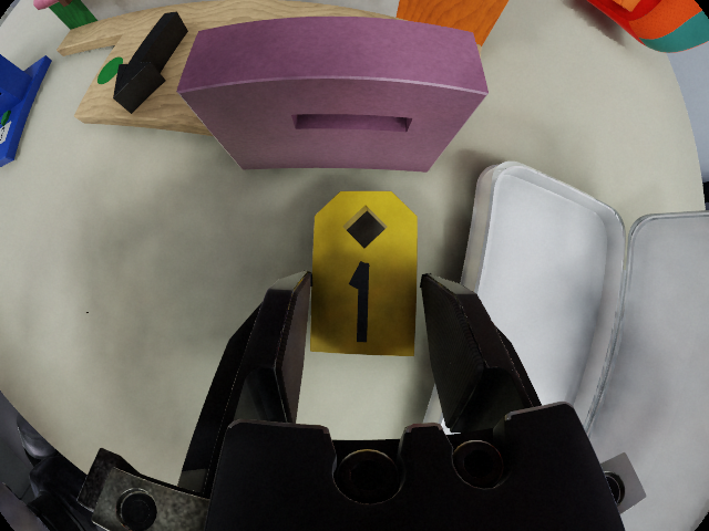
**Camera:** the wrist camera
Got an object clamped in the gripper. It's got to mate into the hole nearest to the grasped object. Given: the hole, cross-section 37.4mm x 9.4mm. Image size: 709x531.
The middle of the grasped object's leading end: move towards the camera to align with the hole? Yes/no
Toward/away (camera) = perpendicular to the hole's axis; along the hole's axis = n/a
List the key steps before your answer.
Leading end at (366, 194), hole at (351, 122)
Gap along the axis ≈ 18.2 mm
Pushed straight in, it lands at (366, 149)
Its miss has a component of 26.8 px away from the camera
Scale that way ≈ 1.31 px/mm
Offset = 26.8 / 1.31 = 20.5 mm
=> Yes
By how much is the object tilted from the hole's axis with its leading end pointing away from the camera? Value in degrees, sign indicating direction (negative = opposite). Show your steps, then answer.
If it were straight, the object would be seen about 73° from end-on
It's seen about 72° from end-on
Its back end leans 73 - 72 = 1° towards the camera, so its leading end points away from the camera
=> 1
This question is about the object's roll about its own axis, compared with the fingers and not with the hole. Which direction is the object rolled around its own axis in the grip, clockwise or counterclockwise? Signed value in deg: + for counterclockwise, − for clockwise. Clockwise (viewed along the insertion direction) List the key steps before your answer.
Across its leading end, its midline runs from (338, 194) to (395, 194)
Square in the fingers, that would run from (337, 192) to (394, 195)
So it's rolled about 9° counterclockwise
=> 9
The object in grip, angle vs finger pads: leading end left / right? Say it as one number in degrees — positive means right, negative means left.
0
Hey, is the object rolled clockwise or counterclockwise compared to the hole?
Counterclockwise
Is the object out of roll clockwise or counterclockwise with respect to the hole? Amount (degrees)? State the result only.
9° counterclockwise
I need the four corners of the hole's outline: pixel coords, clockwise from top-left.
(291, 114), (412, 118), (406, 132), (295, 129)
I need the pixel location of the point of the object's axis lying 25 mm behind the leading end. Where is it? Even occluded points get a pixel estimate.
(364, 262)
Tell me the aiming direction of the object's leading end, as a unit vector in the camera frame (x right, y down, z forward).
[0.03, -1.00, 0.07]
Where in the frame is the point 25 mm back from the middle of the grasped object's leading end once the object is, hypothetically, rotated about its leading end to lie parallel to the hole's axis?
(366, 262)
